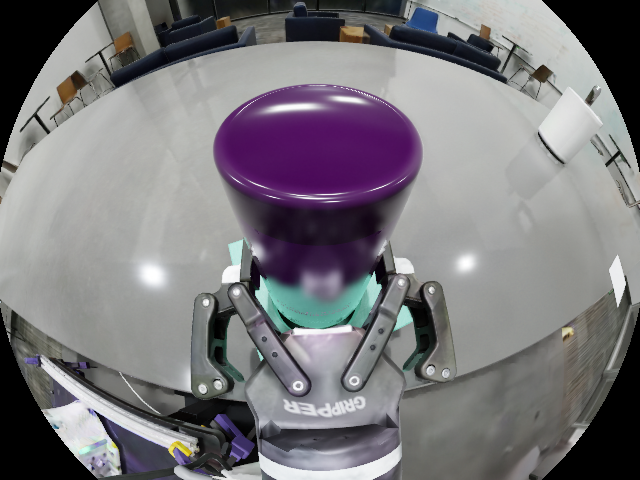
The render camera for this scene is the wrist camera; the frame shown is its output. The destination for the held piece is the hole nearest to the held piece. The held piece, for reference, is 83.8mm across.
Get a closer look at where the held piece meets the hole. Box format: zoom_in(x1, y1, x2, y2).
zoom_in(70, 10, 440, 380)
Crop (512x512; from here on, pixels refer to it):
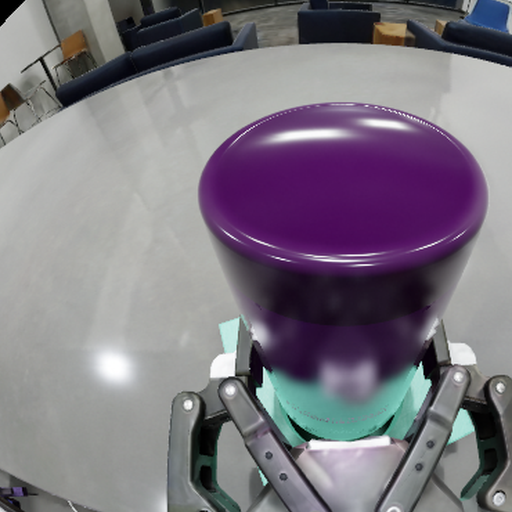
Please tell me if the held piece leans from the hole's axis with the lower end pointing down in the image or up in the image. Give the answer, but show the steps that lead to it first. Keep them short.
Lower end at (340, 376)
50 mm back along its center line: (341, 346)
If it were straight, that would be at (341, 354)
The difference has a component of 7.6 px up in the image
At about 1.89 px/mm, that's 7.6 / 1.89 = 4.0 mm
Its top leans asin(4.0 / 50) = 5° that way, so its lower end points down in the image
Answer: Down
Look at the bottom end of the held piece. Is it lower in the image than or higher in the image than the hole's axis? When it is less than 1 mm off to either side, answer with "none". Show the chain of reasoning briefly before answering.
Lower end at (340, 376), hole at (341, 390)
Gap along the axis ≈ 5.1 mm
Pushed straight in, it lands at (340, 378)
Its miss has a component of 11.6 px up in the image
Scale that way ≈ 1.46 px/mm
Offset = 11.6 / 1.46 = 7.9 mm
Answer: Higher
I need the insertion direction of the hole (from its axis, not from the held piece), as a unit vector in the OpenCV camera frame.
[-0.02, 0.40, 0.91]
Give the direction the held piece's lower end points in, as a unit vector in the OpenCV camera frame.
[-0.02, 0.48, 0.88]
